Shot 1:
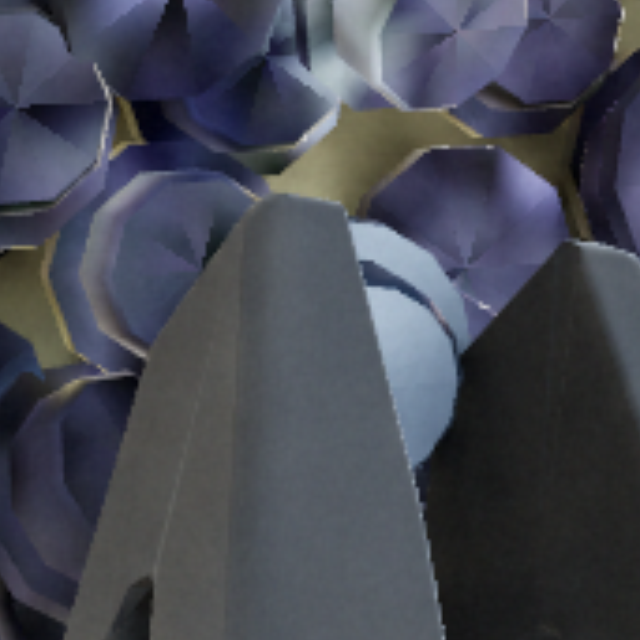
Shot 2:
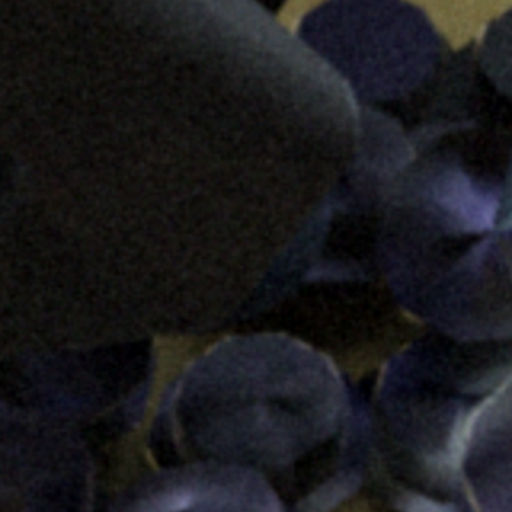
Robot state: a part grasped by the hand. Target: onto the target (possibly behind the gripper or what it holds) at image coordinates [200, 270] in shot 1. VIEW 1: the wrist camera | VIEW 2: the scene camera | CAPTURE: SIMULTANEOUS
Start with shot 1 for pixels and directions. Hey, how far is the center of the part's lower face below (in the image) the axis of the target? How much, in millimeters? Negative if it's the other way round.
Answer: 2.7

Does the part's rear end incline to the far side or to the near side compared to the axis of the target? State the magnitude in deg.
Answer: 4° to the near side

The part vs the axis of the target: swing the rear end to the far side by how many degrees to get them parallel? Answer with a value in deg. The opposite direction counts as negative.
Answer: 4

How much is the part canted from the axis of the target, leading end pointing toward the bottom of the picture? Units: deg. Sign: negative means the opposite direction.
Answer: -11

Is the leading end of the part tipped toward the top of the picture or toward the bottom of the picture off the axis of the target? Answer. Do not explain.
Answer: Up

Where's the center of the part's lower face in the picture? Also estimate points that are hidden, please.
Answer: (321, 358)

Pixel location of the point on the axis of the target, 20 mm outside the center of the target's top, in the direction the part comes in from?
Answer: (370, 305)

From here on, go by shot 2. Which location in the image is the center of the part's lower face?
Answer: (202, 233)

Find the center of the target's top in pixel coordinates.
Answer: (260, 397)

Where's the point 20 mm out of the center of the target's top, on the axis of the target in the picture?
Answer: (254, 169)

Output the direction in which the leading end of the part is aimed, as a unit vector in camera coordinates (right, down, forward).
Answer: [0.24, 0.56, 0.79]

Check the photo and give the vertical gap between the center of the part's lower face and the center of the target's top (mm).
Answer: 15.7

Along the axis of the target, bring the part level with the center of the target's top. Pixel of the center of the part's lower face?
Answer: (212, 405)

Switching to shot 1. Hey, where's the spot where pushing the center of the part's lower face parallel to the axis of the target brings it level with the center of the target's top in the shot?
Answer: (193, 325)

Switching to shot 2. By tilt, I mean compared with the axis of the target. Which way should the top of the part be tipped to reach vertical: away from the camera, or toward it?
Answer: toward
